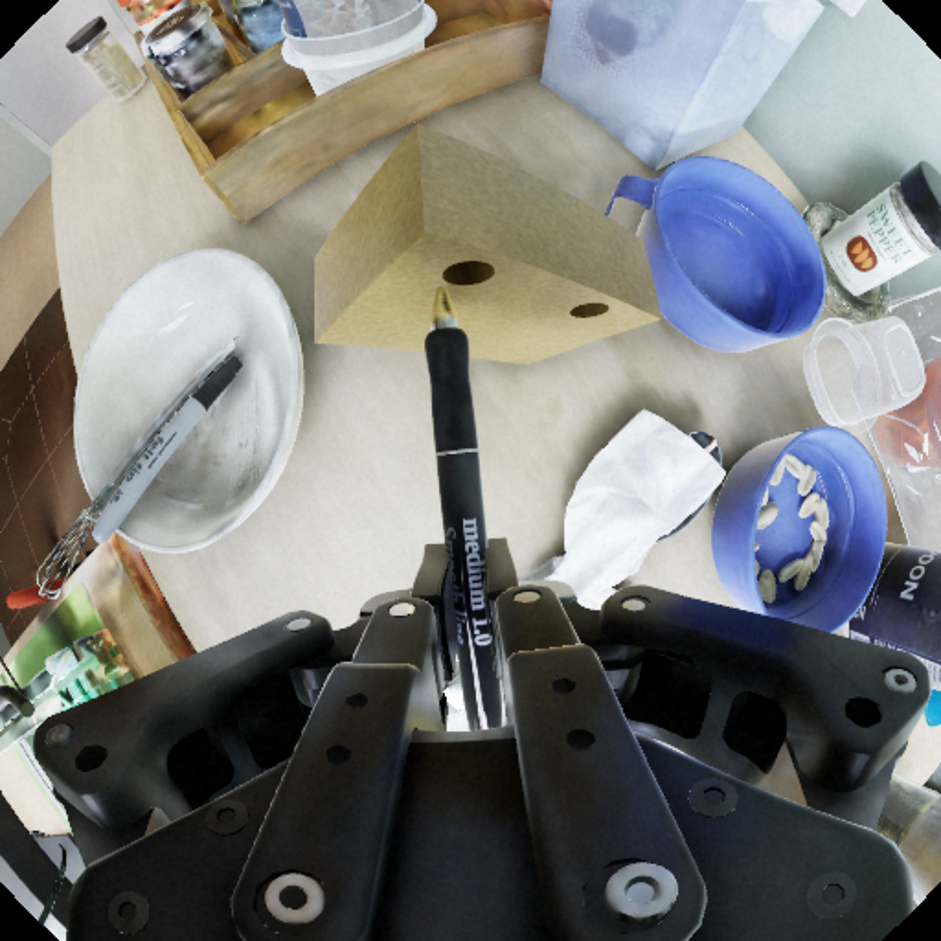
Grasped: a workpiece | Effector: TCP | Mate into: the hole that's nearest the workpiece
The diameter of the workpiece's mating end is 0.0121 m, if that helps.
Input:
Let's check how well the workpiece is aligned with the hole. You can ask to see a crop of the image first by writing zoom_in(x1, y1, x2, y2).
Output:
zoom_in(310, 170, 550, 410)
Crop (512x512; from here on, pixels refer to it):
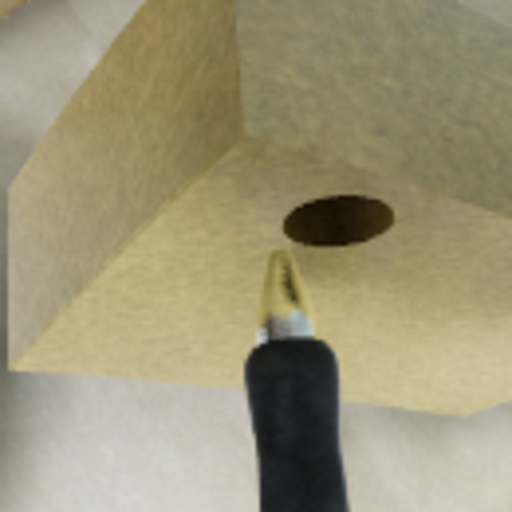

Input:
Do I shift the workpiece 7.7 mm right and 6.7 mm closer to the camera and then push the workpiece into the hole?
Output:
Yes. It's already straight, so go ahead.
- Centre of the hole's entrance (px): (338, 222)
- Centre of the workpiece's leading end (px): (280, 252)
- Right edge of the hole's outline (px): (395, 218)
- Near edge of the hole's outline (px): (337, 195)
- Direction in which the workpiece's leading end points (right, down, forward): [-0.10, -1.00, 0.01]
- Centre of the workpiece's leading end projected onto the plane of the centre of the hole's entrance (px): (280, 251)
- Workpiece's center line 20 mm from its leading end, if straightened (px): (293, 393)
